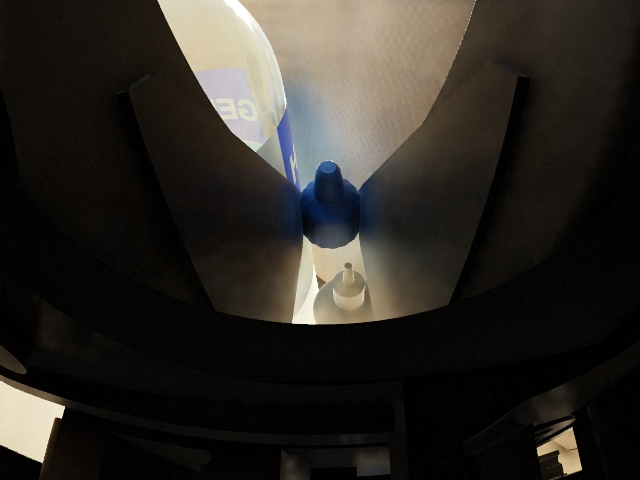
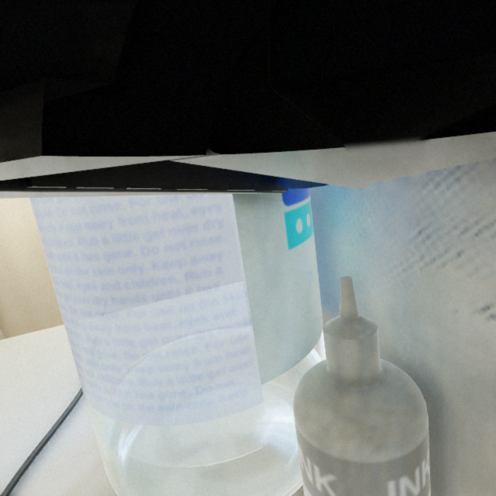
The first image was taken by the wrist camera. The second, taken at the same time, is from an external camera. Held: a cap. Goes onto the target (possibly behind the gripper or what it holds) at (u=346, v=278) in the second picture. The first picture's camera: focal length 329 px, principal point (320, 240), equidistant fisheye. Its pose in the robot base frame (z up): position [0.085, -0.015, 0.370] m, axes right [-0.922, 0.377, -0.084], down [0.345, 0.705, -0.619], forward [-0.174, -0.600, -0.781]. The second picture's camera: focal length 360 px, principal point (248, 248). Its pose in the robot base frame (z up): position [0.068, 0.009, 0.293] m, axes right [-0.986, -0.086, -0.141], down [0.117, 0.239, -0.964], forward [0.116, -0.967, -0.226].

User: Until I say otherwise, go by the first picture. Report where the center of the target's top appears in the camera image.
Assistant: (348, 265)

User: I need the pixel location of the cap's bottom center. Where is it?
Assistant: (330, 222)

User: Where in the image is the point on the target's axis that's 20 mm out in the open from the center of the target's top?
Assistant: (347, 233)

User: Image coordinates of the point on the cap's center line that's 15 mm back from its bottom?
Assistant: (329, 195)

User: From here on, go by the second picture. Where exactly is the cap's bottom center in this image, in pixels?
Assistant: (315, 176)

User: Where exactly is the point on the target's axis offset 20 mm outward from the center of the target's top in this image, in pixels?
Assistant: (339, 201)

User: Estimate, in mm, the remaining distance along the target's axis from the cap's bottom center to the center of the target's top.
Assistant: 27 mm

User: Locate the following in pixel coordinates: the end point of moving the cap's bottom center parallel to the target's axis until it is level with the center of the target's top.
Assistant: (325, 277)

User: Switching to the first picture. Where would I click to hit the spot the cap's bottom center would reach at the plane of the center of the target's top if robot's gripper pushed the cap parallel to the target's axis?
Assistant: (334, 266)

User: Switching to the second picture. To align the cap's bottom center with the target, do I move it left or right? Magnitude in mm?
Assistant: 5 mm right

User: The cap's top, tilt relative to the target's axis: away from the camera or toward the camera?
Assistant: Toward

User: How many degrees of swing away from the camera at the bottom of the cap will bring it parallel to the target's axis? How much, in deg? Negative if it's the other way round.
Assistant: -10

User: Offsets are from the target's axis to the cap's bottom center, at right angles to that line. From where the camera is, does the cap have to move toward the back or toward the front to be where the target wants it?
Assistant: front

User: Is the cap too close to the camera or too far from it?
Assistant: Too far

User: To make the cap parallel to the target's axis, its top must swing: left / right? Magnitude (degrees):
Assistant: 1° right

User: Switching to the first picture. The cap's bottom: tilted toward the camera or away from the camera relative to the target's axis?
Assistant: Away

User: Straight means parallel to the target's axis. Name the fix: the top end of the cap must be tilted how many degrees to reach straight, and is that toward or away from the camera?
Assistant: 10 degrees away from the camera
